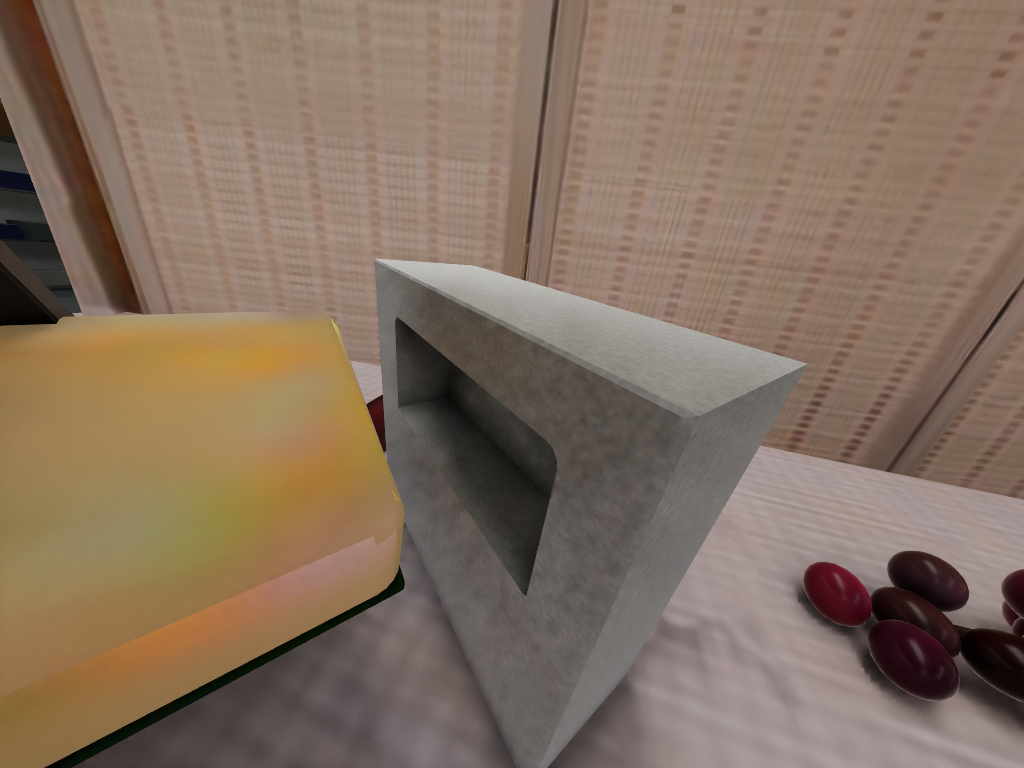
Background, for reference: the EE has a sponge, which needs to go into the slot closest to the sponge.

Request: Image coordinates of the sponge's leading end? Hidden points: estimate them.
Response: (363, 428)
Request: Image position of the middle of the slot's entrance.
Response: (443, 420)
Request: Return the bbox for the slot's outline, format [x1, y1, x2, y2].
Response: [394, 314, 561, 598]
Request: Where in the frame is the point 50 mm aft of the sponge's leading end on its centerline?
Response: (51, 499)
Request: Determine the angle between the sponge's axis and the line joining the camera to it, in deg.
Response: 83 deg
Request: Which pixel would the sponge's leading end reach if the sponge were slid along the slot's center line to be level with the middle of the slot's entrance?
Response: (425, 414)
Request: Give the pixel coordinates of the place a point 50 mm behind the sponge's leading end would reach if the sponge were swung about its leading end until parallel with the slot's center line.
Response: (48, 499)
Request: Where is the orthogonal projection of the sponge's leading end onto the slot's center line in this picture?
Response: (375, 437)
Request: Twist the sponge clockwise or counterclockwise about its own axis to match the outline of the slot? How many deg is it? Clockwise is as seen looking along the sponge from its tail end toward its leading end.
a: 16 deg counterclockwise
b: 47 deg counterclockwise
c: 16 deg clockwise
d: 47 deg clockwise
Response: a
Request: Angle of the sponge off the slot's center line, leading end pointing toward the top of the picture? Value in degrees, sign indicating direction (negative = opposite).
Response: 0
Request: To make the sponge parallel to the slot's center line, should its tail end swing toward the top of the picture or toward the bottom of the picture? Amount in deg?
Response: 0 deg
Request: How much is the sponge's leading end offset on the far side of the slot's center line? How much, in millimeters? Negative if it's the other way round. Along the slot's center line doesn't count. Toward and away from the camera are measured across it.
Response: 14
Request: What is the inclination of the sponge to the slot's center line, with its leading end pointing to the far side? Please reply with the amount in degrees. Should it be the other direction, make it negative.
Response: -1
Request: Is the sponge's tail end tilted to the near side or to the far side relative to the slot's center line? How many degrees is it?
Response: far side, 1 deg
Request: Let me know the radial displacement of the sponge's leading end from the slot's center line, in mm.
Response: 14 mm
